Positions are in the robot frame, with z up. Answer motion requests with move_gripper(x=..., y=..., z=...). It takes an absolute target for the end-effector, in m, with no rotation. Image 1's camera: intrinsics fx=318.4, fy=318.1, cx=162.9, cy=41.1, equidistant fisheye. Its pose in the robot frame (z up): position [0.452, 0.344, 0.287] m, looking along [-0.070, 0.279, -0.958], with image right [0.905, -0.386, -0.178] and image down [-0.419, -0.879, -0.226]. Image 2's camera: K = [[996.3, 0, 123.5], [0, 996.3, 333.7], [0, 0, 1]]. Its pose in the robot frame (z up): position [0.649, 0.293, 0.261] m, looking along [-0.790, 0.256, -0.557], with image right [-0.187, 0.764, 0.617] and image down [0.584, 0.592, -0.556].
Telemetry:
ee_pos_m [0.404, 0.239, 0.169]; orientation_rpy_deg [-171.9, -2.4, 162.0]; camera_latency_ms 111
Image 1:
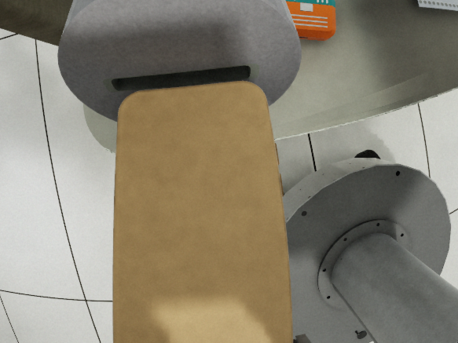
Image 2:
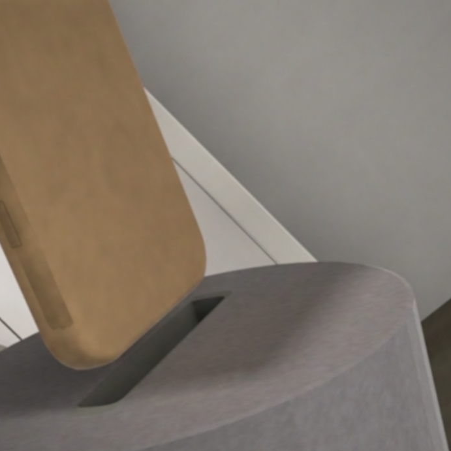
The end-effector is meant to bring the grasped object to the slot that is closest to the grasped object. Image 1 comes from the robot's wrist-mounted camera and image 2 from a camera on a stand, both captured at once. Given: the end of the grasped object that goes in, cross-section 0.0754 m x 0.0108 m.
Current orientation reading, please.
[-171.9, -2.4, 162.0]

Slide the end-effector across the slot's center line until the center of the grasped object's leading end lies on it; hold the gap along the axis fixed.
move_gripper(x=0.398, y=0.240, z=0.167)
